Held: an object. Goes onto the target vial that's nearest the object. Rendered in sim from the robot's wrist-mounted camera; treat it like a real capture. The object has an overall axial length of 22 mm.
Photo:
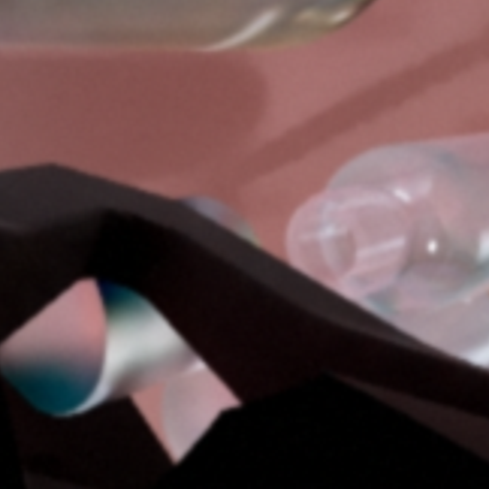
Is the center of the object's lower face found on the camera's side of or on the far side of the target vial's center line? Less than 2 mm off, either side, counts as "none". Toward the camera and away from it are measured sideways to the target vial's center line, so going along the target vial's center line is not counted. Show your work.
Leading end at (203, 278), target vial at (326, 247)
Gap along the axis ≈ 29.6 mm
Pushed straight on, it lands at (359, 240)
Its miss has a component of 33.9 px towards the camera
Scale that way ≈ 6.99 px/mm
Offset = 33.9 / 6.99 = 4.8 mm
Answer: camera's side

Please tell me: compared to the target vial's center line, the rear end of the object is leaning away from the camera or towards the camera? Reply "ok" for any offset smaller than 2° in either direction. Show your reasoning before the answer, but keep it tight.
Leading end at (203, 278)
20 mm back along its center line: (55, 315)
If it were straight, that would be at (56, 314)
The difference has a component of 1.3 px away from the camera
At about 7.52 px/mm, that's 1.3 / 7.52 = 0.2 mm
Its rear end leans asin(0.2 / 20) = 1° that way, so its leading end points towards the camera
Answer: ok
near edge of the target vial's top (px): (368, 236)
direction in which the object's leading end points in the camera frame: [0.72, -0.05, 0.69]
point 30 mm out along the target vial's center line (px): (166, 286)
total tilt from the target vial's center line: 1°
